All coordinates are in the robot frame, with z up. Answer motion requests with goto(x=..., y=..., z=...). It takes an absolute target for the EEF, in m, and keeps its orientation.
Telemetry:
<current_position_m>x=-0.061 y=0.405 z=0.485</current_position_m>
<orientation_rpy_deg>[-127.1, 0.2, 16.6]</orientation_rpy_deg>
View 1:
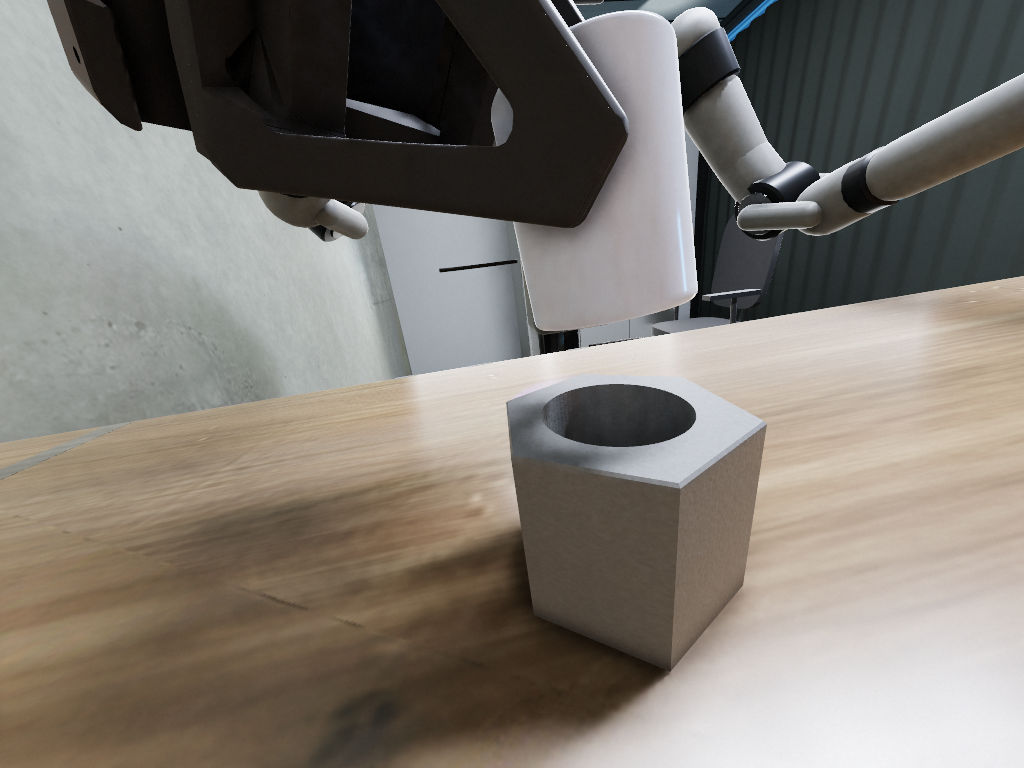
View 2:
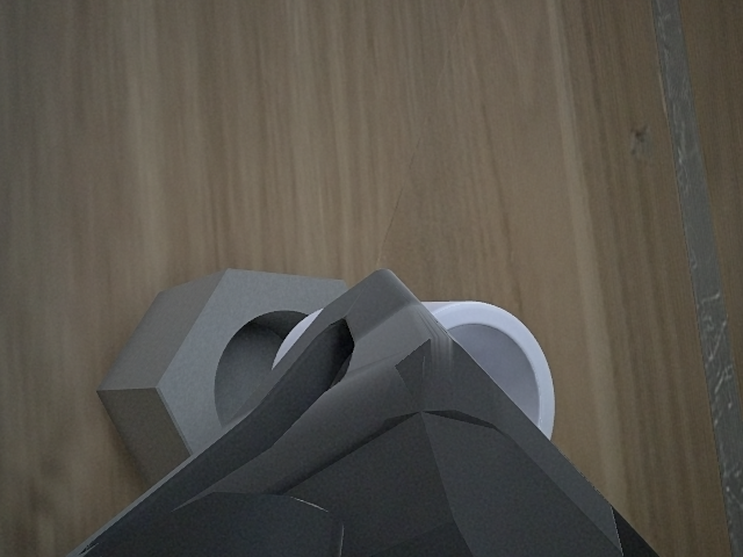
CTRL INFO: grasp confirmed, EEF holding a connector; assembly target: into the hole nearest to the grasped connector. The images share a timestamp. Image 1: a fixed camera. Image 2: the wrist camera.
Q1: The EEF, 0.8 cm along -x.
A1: goto(x=-0.069, y=0.405, z=0.485)

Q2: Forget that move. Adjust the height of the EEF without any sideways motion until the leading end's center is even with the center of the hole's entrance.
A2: goto(x=-0.061, y=0.405, z=0.462)
